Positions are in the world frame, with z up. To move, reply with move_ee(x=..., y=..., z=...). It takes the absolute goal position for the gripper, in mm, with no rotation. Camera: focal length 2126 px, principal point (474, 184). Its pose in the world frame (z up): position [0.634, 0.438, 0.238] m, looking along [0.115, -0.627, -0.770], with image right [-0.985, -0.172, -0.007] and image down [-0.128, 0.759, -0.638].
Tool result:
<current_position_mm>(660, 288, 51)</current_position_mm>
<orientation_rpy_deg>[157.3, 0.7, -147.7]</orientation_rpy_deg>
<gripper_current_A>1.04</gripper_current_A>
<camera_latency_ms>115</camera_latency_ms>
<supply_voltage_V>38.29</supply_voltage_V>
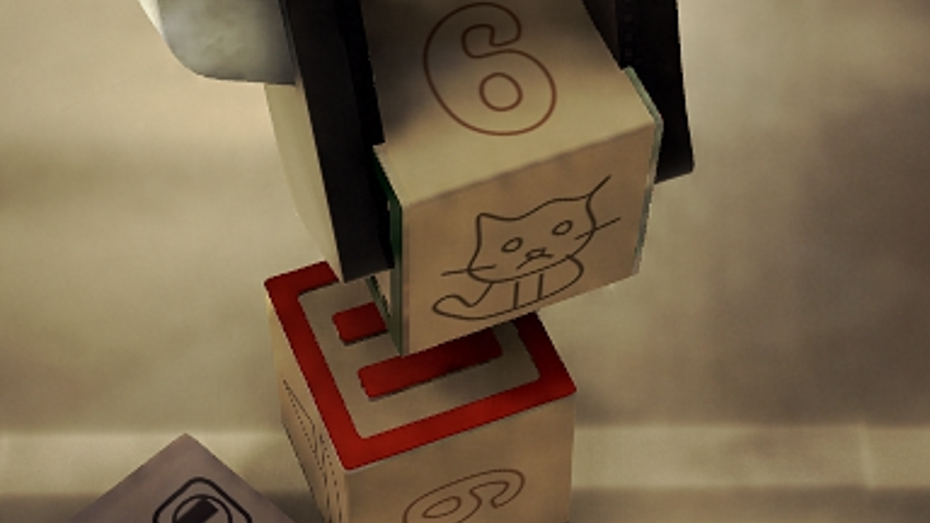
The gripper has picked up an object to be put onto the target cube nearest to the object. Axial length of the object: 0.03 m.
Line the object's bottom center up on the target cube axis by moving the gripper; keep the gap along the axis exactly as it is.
move_ee(x=665, y=299, z=51)
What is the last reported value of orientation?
[157.3, 0.7, -147.7]
